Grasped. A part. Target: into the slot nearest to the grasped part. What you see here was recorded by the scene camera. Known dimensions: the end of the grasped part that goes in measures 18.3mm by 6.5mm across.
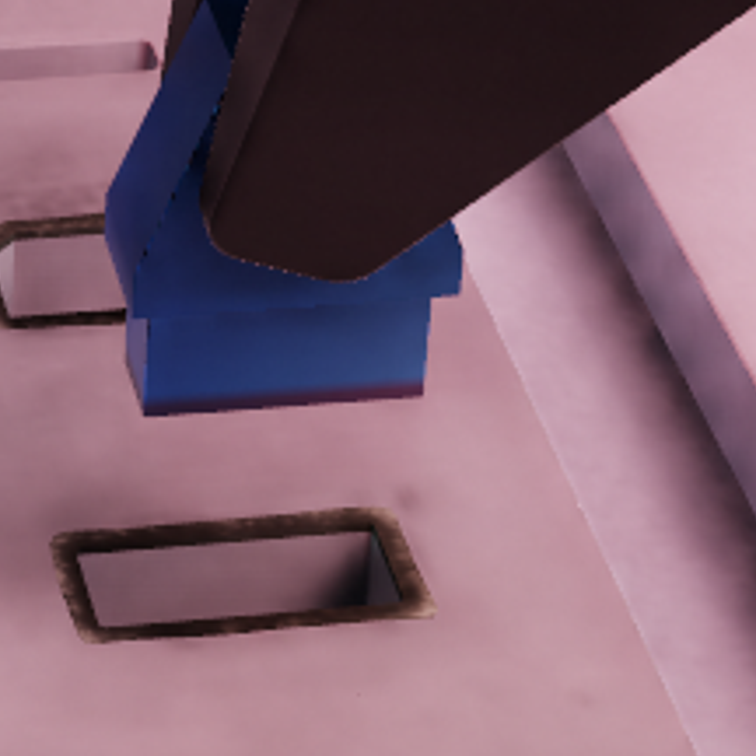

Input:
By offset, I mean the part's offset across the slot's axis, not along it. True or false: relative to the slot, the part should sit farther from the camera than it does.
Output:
True
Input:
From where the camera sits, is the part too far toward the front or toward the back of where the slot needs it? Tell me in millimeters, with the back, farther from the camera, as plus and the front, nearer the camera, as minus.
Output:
-1.6 mm
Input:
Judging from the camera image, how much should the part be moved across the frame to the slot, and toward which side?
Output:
1.4 mm toward the left
